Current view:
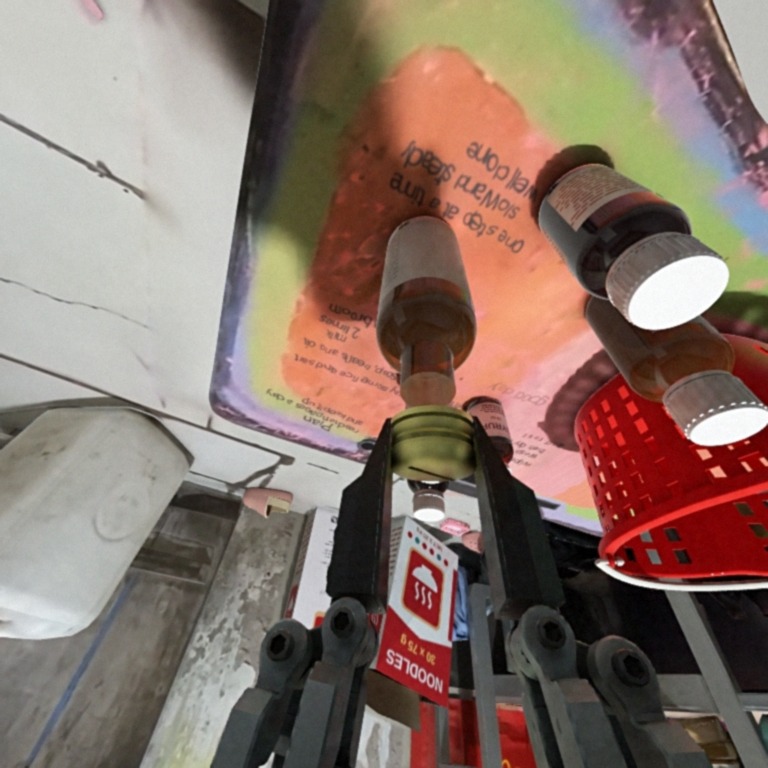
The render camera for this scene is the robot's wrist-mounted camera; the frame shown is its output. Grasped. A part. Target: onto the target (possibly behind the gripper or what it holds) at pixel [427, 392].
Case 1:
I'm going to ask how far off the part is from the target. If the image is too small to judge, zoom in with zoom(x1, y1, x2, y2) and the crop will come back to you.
zoom(350, 330, 520, 500)
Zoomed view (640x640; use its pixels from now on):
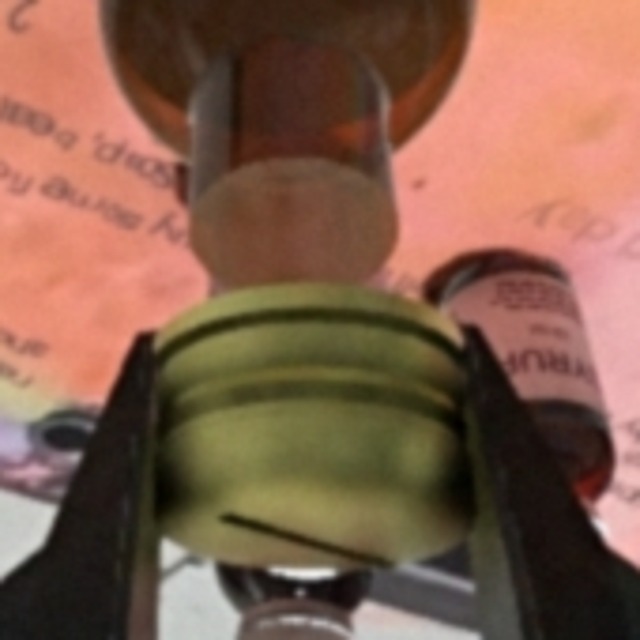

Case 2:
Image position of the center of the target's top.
(292, 233)

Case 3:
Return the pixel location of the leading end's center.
(305, 347)

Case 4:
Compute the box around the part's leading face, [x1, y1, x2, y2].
[152, 277, 464, 403]

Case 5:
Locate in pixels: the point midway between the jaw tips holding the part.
(304, 338)

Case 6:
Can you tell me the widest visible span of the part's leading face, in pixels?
312 px

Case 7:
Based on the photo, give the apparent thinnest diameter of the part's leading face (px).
127 px

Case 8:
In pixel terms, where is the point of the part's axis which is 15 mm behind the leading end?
(310, 497)

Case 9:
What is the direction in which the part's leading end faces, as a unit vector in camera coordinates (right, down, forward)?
[0.04, -0.86, 0.51]

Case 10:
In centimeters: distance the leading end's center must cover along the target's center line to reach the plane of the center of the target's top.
1.40 cm

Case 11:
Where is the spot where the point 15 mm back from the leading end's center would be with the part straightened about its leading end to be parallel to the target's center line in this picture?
(311, 479)

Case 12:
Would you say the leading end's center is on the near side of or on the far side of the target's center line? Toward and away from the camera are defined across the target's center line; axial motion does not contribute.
far side

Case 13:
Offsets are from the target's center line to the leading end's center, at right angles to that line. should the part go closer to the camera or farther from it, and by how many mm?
closer to the camera, 1.5 mm

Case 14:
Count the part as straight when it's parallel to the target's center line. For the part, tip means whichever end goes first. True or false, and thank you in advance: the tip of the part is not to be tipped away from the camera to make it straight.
False

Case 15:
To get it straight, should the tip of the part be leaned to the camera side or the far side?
Lean it 14.1° to the far side.
